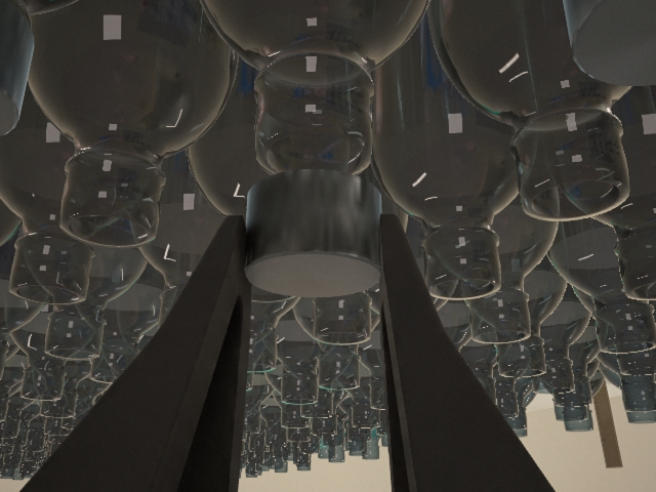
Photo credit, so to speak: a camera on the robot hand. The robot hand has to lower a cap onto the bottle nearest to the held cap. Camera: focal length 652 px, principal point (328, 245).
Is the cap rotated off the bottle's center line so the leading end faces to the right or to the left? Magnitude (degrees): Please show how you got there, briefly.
Leading end at (314, 200)
10 mm back along its center line: (313, 245)
If it were straight, that would be at (314, 244)
The difference has a component of 0.2 px to the left
At about 4.92 px/mm, that's 0.2 / 4.92 = 0.0 mm
Its back end leans asin(0.0 / 10) = 0° that way
Final answer: 0°

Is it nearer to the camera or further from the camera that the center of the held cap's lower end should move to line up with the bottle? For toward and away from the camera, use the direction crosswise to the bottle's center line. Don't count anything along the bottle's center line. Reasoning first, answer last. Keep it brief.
Leading end at (314, 200), bottle at (313, 158)
Gap along the axis ≈ 9.1 mm
Pushed straight on, it lands at (314, 162)
Its miss has a component of 4.2 px further from the camera
Scale that way ≈ 2.35 px/mm
Offset = 4.2 / 2.35 = 1.8 mm
Final answer: Nearer

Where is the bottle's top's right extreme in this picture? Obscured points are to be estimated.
(371, 159)

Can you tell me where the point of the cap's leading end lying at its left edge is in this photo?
(247, 199)

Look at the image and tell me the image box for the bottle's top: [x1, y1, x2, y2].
[256, 126, 371, 185]

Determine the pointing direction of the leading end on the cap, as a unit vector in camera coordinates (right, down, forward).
[0.00, -0.93, 0.37]

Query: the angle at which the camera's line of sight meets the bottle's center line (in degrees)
60
